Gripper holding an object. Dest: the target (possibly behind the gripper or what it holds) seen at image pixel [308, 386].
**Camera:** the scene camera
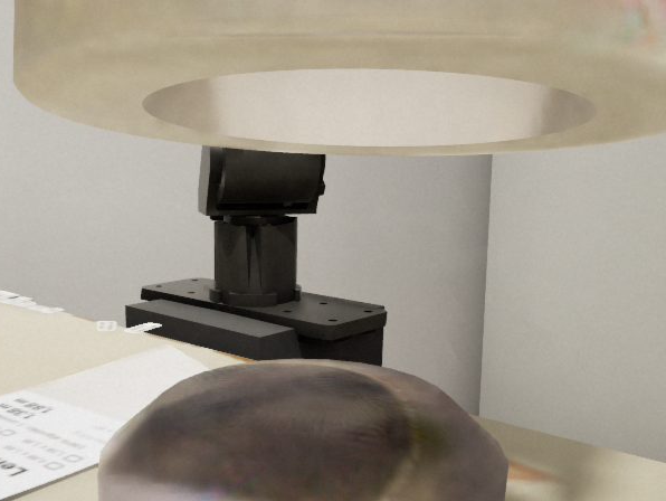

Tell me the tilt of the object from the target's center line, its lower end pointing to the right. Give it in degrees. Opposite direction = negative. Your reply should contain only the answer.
-1
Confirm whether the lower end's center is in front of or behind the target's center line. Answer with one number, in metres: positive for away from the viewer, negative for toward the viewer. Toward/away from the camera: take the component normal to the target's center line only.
+0.0065
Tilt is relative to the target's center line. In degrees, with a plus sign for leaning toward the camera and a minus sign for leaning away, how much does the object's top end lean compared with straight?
-7°
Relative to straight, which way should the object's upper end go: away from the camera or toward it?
Its upper end should go toward the camera.
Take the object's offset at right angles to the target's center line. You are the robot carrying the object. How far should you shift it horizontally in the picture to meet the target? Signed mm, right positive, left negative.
-8.1 mm
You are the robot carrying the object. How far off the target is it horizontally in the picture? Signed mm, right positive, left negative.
+8.1 mm
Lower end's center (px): [364, 118]
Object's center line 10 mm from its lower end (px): [366, 59]
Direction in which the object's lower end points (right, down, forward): [-0.03, 0.99, 0.10]
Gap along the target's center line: 0.0467 m
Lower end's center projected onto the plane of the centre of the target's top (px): [354, 377]
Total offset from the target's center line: 0.0104 m
